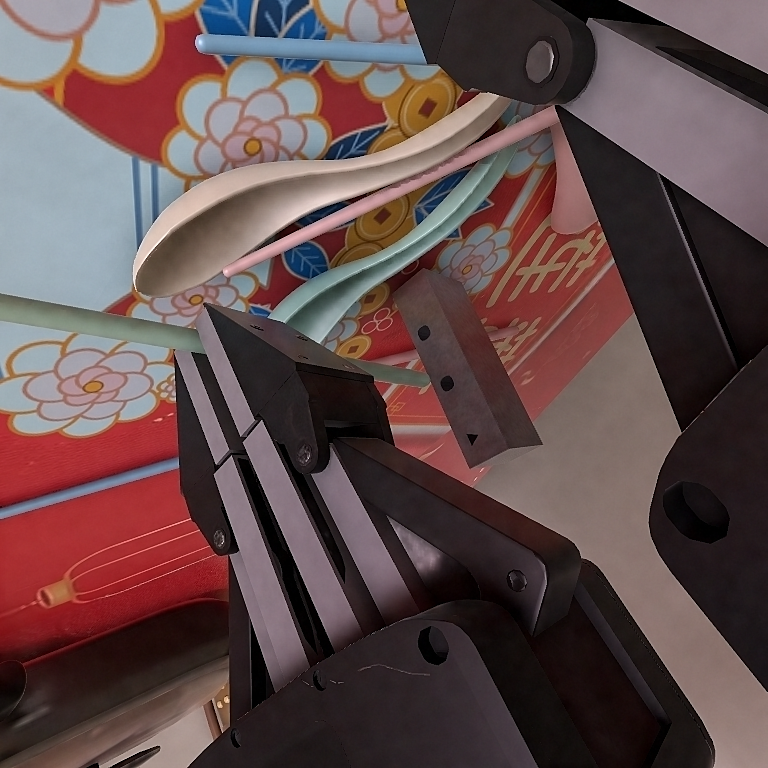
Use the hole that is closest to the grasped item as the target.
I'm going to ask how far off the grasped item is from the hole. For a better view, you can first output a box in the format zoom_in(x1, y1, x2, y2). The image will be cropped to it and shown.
zoom_in(380, 340, 480, 440)
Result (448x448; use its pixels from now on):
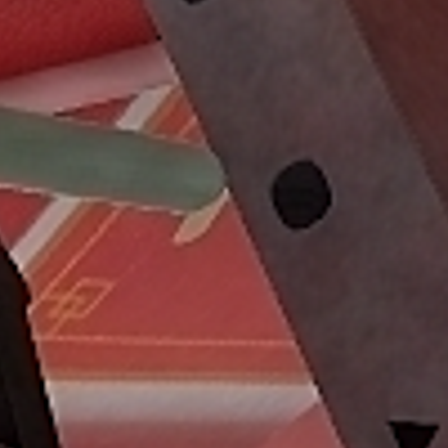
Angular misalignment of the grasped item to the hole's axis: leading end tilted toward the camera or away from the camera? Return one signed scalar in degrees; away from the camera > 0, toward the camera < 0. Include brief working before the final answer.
Leading end at [206, 181]
20 mm back along its center line: [80, 159]
If it were straight, that would be at [75, 170]
The difference has a component of 3.9 px toward the camera
At about 9.14 px/mm, that's 3.9 / 9.14 = 0.4 mm
Its back end leans asin(0.4 / 20) = 1° that way, so its leading end points away from the camera
Answer: 1
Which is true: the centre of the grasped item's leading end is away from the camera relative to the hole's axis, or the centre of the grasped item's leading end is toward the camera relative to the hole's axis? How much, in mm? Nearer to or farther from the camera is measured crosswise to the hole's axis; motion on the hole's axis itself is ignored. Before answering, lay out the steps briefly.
Leading end at [206, 181], hole at [301, 195]
Gap along the axis ≈ 21.1 mm
Pushed straight in, it lands at [325, 191]
Its miss has a component of 24.1 px toward the camera
Scale that way ≈ 8.5 px/mm
Offset = 24.1 / 8.5 = 2.8 mm
Answer: Toward, 2.8 mm
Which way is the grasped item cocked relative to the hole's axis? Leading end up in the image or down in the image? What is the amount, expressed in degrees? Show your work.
Leading end at [206, 181]
20 mm back along its center line: [80, 159]
If it were straight, that would be at [75, 170]
The difference has a component of 11.3 px up in the image
At about 11.55 px/mm, that's 11.3 / 11.55 = 1.0 mm
Its back end leans asin(1.0 / 20) = 3° that way, so its leading end points down in the image
Answer: Down, 3°
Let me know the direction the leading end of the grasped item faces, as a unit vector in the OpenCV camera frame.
[0.61, 0.09, 0.79]
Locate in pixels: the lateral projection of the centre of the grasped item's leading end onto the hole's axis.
[180, 185]
